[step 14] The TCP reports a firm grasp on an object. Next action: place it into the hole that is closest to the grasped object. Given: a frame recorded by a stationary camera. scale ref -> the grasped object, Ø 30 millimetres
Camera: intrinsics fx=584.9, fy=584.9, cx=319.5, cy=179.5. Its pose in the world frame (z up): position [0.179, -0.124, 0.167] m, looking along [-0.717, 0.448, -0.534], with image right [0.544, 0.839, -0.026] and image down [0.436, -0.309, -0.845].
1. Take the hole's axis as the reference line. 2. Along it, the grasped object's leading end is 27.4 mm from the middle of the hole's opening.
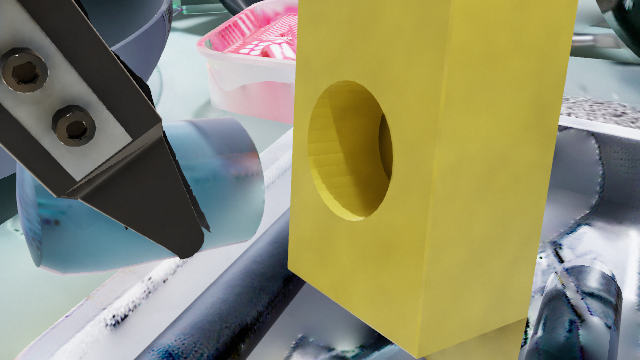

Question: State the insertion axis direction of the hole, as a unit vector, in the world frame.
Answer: [0.00, 0.97, -0.23]

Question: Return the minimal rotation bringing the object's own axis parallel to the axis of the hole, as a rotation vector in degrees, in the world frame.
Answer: [-1, 0, -1]

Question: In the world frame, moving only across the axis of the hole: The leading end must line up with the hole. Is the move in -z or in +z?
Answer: +z

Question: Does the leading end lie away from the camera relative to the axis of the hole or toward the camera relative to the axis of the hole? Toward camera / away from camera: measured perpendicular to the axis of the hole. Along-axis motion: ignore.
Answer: Away

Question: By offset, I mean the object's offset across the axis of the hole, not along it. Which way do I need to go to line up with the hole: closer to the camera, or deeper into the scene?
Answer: Closer to the camera.

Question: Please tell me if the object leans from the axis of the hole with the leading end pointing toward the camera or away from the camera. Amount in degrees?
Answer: Away, 1°

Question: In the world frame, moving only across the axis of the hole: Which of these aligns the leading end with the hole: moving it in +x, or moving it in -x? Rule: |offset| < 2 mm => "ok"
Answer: +x

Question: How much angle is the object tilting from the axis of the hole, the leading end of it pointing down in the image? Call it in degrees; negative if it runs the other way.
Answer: -1

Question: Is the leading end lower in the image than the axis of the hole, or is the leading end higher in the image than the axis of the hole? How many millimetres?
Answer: Lower, 4 mm

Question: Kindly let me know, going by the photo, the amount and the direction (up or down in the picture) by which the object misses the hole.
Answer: Down, 4 mm

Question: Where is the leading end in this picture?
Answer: (234, 179)

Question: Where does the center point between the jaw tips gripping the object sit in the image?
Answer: (169, 213)

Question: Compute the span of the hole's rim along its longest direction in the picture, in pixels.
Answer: 141 px

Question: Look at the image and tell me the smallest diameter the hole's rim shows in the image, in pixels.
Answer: 84 px

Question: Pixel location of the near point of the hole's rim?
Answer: (392, 145)

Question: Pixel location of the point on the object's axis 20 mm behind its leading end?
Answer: (151, 192)

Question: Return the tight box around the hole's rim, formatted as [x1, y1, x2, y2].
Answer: [307, 80, 392, 220]

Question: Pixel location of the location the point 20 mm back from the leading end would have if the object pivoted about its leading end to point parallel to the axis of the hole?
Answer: (151, 189)

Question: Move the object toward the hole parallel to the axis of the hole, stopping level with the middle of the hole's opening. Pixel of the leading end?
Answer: (328, 168)
